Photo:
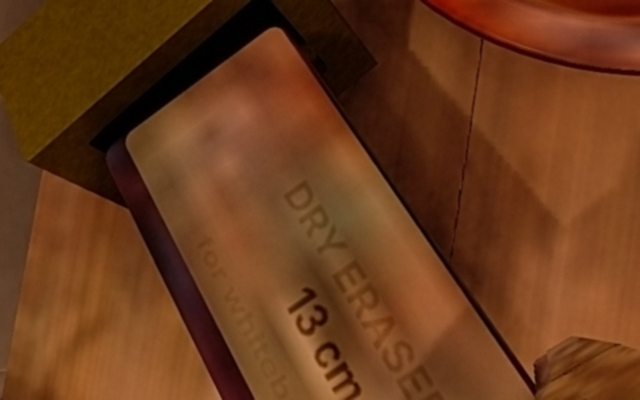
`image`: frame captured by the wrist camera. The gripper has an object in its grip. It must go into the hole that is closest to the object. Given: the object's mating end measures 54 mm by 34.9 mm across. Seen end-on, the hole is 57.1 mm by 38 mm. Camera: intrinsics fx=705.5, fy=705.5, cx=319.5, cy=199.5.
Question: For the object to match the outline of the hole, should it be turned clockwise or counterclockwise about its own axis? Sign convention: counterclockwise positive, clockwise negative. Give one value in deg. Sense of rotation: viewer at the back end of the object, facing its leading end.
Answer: 3.8
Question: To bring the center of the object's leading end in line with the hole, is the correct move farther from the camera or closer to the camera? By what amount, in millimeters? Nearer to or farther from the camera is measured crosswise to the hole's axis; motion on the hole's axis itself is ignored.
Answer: 0.5 mm farther
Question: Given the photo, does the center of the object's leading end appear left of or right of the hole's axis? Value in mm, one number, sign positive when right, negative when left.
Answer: -0.5
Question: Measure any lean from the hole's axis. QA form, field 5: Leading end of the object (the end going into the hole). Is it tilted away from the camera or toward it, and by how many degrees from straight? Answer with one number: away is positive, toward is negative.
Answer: -7.6°
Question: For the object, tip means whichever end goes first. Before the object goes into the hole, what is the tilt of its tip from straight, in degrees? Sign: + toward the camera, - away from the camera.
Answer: +7.6°
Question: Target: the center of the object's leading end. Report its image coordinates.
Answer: [218, 112]
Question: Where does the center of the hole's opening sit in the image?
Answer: [215, 103]
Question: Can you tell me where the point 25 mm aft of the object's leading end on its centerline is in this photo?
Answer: [262, 187]
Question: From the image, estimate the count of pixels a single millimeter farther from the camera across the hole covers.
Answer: 2.6
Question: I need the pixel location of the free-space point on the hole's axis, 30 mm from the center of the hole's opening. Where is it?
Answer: [263, 185]
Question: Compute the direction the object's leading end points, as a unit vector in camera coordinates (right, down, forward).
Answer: [-0.49, -0.78, 0.39]
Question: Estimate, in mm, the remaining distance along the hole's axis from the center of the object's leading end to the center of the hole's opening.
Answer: 3.7 mm
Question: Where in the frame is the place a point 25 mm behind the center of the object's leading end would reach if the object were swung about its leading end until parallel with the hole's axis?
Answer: [259, 181]
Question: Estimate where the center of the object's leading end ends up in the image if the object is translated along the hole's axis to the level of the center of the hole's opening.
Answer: [213, 103]
